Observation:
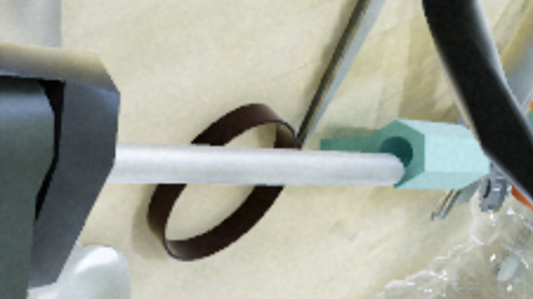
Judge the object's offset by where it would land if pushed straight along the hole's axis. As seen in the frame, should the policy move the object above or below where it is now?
Above

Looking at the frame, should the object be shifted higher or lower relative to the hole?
Higher

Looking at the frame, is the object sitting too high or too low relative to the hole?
Too low
